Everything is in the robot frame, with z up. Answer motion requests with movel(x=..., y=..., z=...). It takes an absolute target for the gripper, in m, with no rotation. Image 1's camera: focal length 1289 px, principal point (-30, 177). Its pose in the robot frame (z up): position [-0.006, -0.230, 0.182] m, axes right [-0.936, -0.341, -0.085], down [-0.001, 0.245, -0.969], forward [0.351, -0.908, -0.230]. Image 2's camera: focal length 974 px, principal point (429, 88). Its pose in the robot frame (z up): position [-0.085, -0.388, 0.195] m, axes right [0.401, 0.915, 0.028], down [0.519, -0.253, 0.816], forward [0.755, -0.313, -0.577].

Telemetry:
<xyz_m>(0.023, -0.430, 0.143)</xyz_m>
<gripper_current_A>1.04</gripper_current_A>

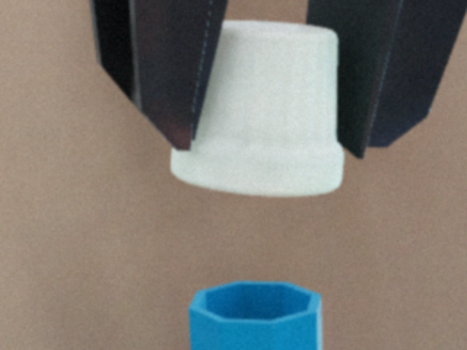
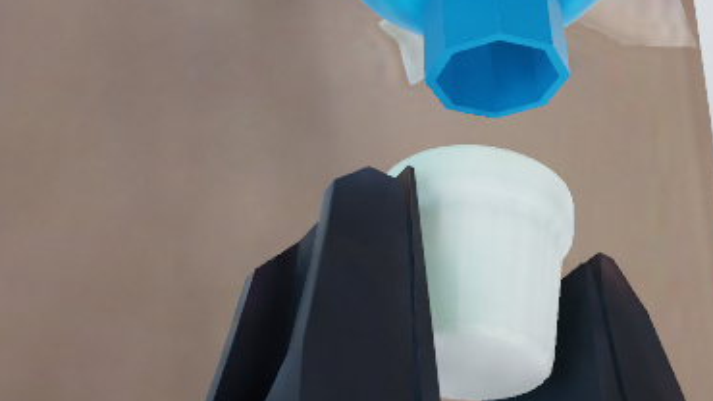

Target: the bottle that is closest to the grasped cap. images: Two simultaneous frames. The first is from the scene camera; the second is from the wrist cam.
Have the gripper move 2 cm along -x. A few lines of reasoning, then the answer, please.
Now at (0.023, -0.430, 0.143)
Move by (-0.020, 0.000, 0.000)
x: 0.023 - 0.020 = 0.003
y: -0.430 + 0.000 = -0.430
z: 0.143 + 0.000 = 0.143
So: movel(x=0.003, y=-0.430, z=0.143)
